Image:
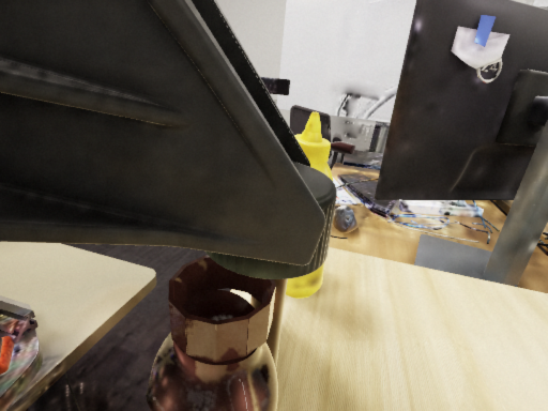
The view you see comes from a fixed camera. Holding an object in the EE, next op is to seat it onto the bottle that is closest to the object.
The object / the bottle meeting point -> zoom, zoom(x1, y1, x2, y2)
zoom(100, 70, 420, 390)
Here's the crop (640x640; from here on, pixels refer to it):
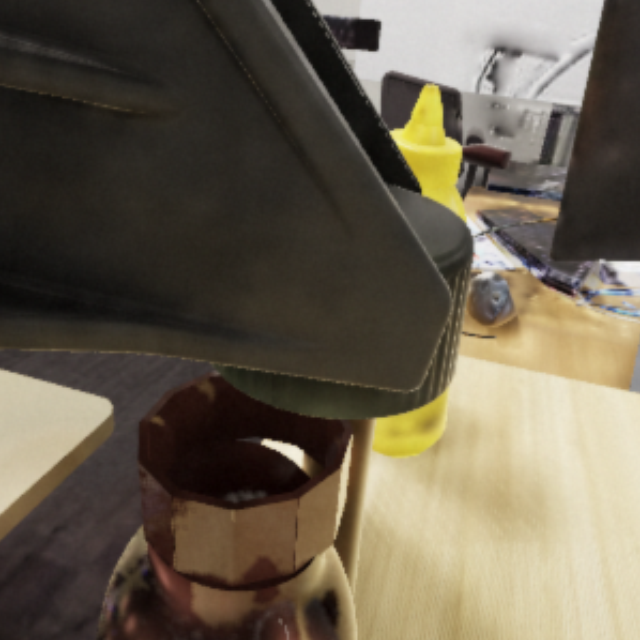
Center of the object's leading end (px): (335, 337)
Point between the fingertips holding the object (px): (421, 262)
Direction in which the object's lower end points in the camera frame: [-0.07, 0.91, 0.40]
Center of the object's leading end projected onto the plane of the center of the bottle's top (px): (327, 431)

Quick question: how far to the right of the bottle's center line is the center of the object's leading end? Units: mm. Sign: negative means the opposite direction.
13

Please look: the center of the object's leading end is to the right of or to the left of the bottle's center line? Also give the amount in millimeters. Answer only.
Right, 13 mm

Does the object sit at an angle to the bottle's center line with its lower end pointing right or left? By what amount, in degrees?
Right, 1°

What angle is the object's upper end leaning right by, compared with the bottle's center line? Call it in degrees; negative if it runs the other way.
-1
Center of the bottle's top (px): (248, 425)
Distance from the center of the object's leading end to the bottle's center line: 13 mm
